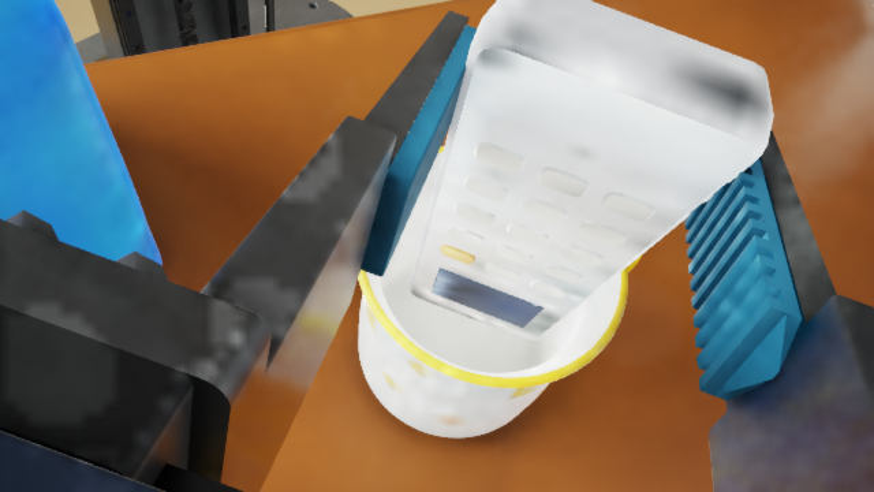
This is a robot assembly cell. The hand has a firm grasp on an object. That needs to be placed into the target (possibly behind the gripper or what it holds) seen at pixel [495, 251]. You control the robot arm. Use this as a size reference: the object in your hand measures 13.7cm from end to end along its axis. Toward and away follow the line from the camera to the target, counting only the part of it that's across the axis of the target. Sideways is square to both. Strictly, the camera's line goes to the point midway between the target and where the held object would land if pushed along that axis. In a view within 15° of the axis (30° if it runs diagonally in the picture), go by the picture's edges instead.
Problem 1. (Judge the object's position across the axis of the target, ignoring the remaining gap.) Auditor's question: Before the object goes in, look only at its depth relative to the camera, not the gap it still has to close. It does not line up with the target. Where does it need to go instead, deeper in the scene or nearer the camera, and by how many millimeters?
Deeper in the scene, 32.9 mm
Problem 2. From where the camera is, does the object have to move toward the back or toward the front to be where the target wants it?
back
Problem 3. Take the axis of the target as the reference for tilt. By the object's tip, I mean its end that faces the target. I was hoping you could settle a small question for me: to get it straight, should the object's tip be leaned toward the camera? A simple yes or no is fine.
Yes
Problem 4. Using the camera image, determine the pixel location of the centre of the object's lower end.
(476, 303)
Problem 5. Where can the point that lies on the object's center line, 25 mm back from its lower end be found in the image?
(490, 281)
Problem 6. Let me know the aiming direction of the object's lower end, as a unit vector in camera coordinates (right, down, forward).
[-0.11, 0.33, 0.94]
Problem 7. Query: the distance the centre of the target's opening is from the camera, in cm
25.9 cm
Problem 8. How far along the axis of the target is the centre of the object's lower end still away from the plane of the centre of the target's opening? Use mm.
17.2 mm
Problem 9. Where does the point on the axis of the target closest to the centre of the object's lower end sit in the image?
(507, 226)
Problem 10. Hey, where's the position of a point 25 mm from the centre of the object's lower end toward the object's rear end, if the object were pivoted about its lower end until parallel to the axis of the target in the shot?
(494, 265)
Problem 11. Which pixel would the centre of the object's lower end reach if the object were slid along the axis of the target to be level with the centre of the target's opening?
(465, 325)
